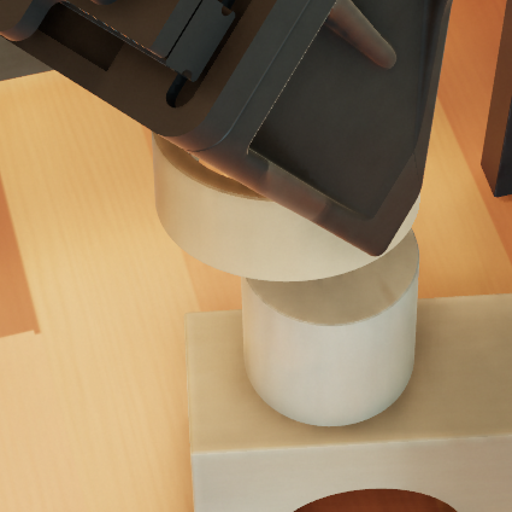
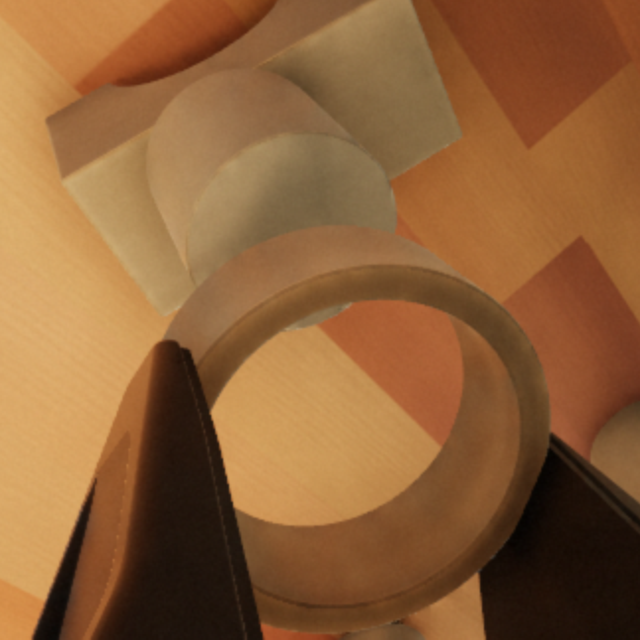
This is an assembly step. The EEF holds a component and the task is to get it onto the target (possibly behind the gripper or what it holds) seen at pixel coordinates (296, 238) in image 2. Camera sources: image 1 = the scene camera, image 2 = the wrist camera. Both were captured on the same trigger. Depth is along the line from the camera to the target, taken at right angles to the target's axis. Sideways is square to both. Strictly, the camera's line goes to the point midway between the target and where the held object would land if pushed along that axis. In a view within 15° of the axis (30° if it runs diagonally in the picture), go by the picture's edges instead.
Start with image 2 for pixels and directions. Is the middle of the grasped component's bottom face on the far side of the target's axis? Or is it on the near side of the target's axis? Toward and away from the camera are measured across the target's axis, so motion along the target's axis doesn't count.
far side

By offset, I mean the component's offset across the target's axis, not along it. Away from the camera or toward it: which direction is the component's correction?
Toward the camera.

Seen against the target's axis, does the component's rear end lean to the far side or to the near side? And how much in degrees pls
12.2 degrees to the near side
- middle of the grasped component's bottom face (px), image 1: (287, 196)
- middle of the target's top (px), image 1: (329, 252)
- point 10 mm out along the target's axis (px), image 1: (330, 213)
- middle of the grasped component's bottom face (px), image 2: (327, 396)
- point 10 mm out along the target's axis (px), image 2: (321, 273)
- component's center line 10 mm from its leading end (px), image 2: (352, 437)
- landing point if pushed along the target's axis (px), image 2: (271, 300)
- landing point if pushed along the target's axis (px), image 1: (288, 286)
